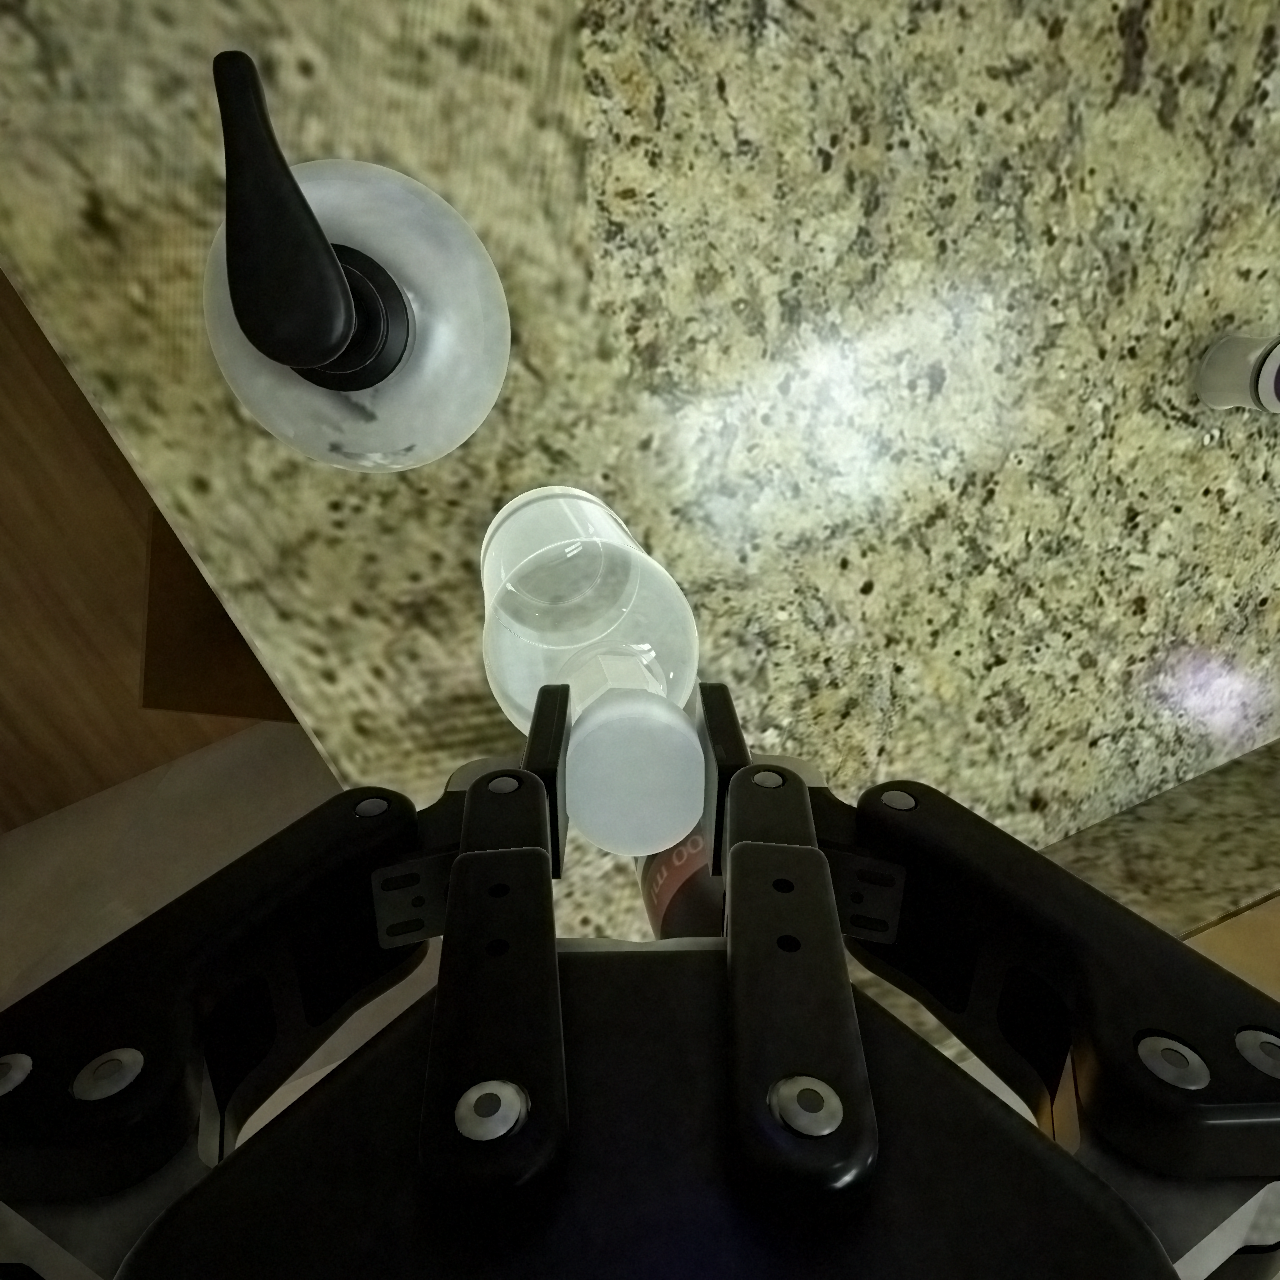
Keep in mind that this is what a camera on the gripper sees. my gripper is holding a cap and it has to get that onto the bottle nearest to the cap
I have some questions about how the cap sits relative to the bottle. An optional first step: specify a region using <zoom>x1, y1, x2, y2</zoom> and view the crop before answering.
<zoom>510, 650, 750, 890</zoom>
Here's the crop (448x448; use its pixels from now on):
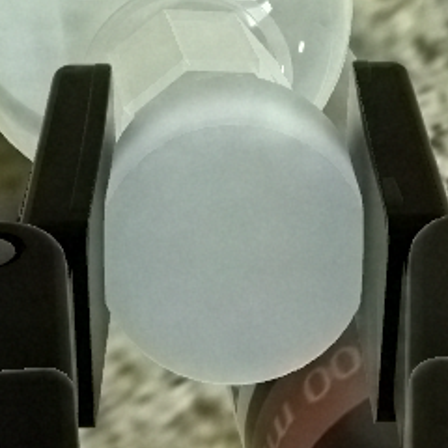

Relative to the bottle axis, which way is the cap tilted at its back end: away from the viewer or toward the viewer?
toward

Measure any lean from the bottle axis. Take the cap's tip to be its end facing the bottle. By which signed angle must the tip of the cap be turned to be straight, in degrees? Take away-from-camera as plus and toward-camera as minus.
-13°

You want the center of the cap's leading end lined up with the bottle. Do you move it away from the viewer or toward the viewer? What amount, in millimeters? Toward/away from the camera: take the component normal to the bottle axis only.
1.9 mm toward

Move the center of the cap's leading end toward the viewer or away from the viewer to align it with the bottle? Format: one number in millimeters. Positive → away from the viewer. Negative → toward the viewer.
-1.9

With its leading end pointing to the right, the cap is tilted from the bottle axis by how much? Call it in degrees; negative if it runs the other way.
6

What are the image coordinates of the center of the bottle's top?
(211, 146)

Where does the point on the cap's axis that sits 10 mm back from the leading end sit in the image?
(232, 229)

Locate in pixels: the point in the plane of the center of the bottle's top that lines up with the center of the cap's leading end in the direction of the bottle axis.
(215, 160)

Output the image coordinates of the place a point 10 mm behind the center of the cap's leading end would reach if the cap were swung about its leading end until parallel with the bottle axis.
(248, 244)
